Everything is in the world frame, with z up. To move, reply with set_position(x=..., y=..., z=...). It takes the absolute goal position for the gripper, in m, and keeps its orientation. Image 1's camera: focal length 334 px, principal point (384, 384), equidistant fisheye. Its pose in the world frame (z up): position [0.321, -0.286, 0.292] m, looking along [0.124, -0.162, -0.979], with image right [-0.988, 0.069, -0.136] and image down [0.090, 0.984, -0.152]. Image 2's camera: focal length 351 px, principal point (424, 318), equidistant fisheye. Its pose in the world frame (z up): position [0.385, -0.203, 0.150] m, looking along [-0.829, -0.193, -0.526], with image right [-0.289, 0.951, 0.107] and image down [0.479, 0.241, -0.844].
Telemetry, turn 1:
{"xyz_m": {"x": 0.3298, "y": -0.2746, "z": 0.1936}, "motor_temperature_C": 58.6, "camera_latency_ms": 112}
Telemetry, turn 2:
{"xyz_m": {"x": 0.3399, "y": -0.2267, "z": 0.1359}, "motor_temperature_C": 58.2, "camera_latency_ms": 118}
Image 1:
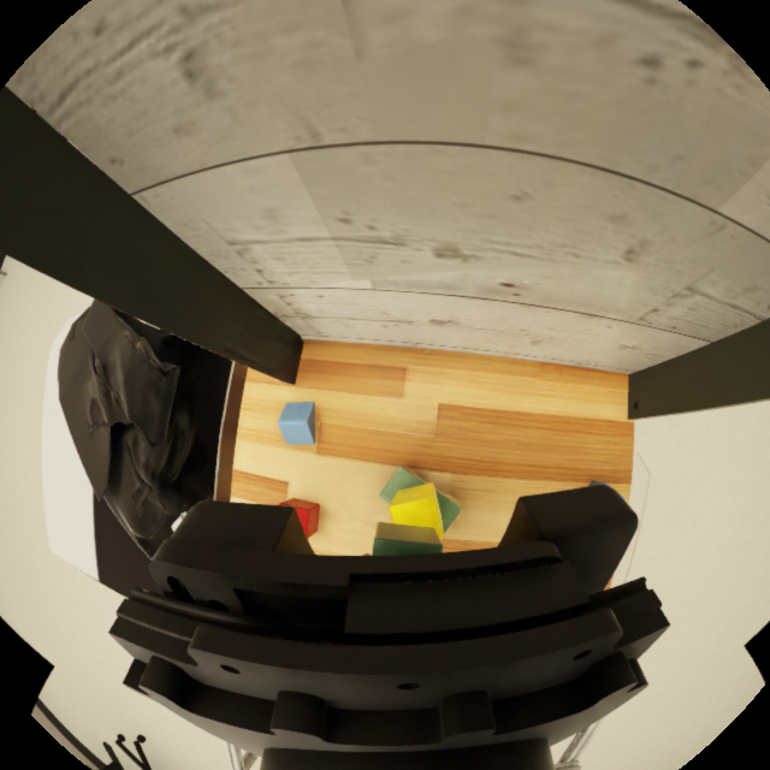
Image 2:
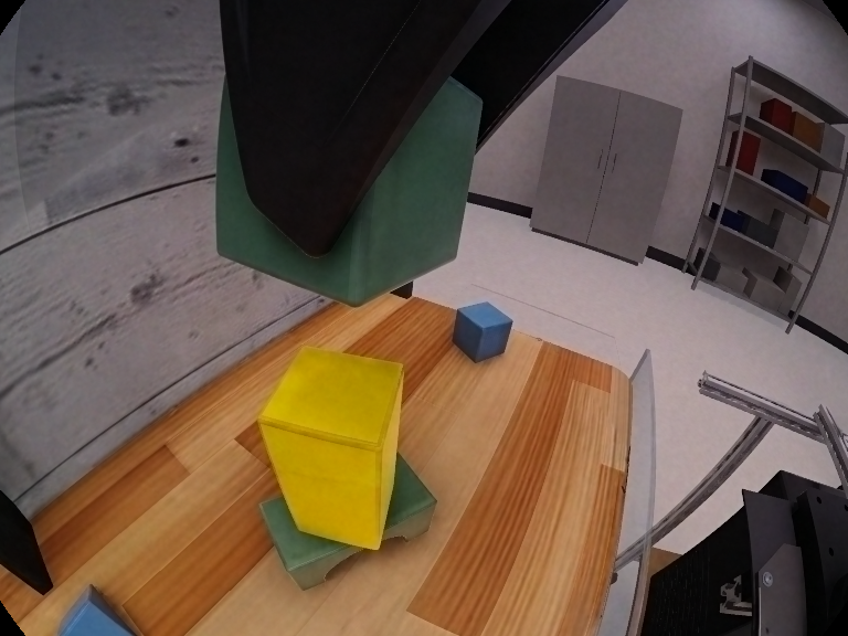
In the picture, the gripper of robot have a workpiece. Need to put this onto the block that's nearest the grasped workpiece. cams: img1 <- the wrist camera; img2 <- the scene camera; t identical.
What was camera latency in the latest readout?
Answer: 118 ms

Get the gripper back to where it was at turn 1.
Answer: set_position(x=0.3298, y=-0.2746, z=0.1936)

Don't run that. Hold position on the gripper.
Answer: set_position(x=0.3399, y=-0.2267, z=0.1359)

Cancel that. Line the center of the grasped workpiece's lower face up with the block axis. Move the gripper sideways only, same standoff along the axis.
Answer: set_position(x=0.3344, y=-0.2321, z=0.1359)
